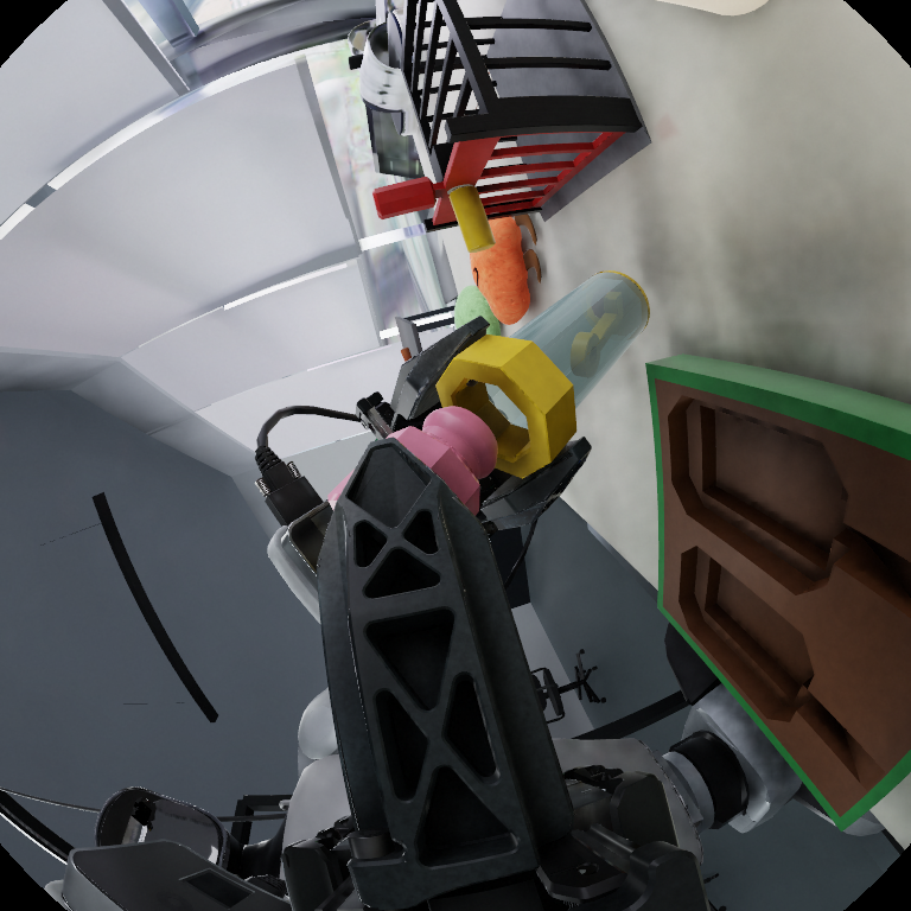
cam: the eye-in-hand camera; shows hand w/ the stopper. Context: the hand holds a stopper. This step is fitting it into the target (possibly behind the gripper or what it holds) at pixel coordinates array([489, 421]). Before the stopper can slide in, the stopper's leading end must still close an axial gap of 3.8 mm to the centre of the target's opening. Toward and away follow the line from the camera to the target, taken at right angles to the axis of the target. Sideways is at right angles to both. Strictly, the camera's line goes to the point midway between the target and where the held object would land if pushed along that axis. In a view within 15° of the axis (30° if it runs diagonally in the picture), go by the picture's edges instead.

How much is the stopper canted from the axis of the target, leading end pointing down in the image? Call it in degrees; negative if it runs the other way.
-5
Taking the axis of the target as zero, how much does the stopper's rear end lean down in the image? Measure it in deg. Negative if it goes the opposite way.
+5
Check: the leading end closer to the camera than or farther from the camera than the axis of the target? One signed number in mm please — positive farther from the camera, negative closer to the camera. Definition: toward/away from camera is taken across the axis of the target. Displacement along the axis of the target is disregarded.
+5.6
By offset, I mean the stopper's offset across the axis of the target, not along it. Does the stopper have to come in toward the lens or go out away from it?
in
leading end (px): (468, 434)
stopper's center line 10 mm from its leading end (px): (446, 459)
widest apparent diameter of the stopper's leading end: 75 px
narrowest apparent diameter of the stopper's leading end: 41 px
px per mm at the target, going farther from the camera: 2.2
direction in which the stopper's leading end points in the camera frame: [0.58, -0.65, 0.49]
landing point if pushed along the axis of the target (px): (477, 426)
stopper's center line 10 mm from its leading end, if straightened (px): (443, 457)
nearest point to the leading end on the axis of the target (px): (480, 430)
